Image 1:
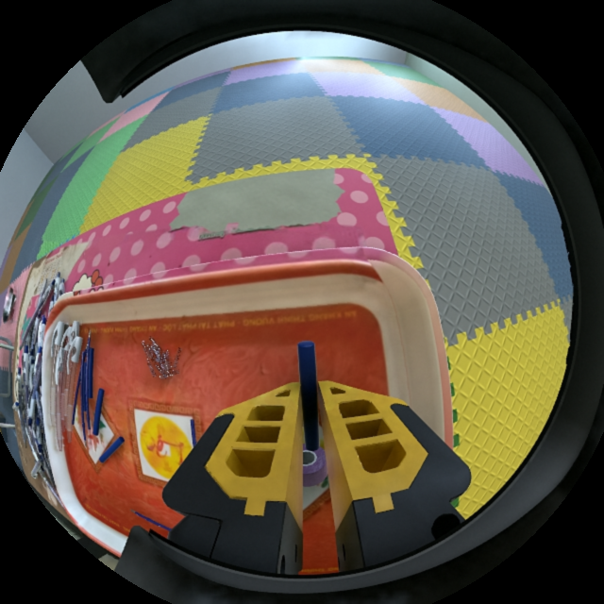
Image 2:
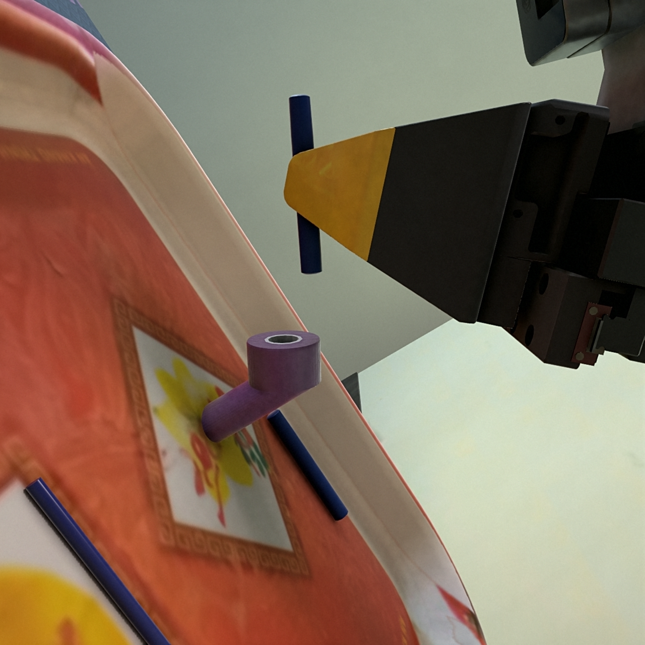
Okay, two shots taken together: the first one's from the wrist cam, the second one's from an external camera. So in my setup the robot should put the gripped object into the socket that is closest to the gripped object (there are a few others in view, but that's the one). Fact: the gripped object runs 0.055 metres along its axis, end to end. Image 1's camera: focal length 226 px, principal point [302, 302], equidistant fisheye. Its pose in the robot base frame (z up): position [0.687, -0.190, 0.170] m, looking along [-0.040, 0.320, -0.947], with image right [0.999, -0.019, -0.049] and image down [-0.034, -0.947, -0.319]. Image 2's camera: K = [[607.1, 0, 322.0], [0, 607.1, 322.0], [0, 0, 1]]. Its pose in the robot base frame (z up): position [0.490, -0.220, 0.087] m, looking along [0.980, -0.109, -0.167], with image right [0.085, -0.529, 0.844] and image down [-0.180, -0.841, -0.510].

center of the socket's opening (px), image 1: [306, 457]
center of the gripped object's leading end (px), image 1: [312, 446]
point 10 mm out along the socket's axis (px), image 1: [304, 447]
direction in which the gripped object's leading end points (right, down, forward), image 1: [0.06, 0.98, 0.17]
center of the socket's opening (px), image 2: [283, 339]
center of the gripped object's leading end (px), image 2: [311, 273]
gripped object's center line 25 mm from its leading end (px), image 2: [306, 195]
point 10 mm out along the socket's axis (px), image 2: [282, 309]
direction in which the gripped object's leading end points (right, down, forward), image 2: [0.07, 0.98, 0.20]
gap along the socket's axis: 20.9 mm
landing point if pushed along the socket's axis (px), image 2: [313, 335]
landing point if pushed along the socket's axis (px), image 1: [314, 470]

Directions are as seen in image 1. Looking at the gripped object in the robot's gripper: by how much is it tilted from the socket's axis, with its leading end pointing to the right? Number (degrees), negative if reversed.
-2

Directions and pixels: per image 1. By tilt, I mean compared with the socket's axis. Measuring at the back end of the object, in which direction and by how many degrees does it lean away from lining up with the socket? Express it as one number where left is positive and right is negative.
-2°

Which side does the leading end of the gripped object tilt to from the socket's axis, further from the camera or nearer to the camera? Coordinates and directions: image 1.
nearer

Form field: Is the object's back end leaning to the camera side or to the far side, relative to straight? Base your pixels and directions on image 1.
The back end leans 3° to the far side.

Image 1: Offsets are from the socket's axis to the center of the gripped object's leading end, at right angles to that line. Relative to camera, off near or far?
Near

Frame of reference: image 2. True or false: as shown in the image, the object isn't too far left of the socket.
True

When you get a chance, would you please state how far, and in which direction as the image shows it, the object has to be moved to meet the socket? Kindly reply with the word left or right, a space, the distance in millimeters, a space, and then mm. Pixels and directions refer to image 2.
left 9.9 mm
